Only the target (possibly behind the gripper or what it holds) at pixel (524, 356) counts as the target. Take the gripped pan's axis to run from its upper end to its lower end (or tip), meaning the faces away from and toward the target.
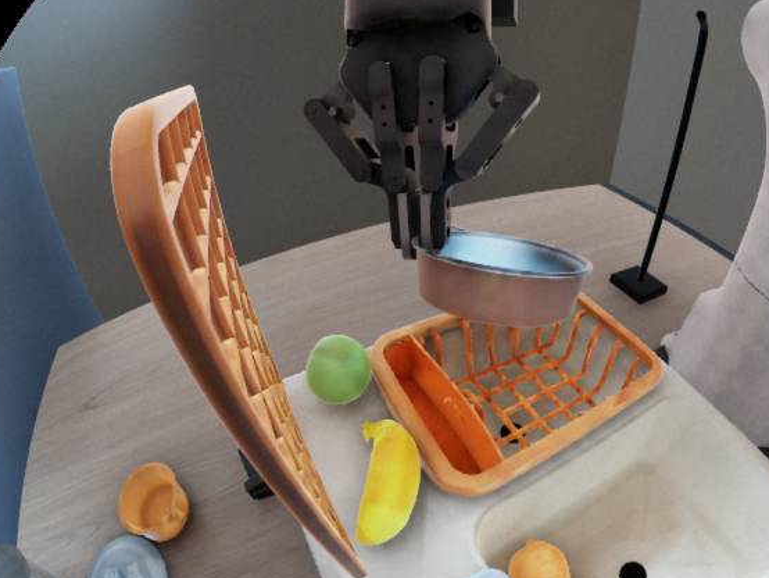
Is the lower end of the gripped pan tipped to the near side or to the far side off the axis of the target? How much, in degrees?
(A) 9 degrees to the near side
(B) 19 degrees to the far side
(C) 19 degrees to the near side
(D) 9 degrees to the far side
C
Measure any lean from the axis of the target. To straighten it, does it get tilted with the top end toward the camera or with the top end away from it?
Top toward
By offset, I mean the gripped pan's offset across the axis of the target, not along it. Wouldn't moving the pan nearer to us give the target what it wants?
Yes
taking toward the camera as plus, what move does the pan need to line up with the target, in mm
+13.3 mm
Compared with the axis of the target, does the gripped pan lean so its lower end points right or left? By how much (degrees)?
Left, 3 degrees
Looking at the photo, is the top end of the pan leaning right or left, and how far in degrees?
Right, 3°
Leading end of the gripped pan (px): (495, 299)
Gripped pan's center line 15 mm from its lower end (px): (499, 273)
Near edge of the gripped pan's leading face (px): (489, 326)
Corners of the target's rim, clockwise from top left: (376, 345), (559, 281), (663, 367), (462, 482)
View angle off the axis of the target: 46 degrees
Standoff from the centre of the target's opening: 29.2 mm
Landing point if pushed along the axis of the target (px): (492, 337)
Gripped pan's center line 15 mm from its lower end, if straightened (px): (496, 276)
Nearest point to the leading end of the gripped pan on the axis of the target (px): (530, 318)
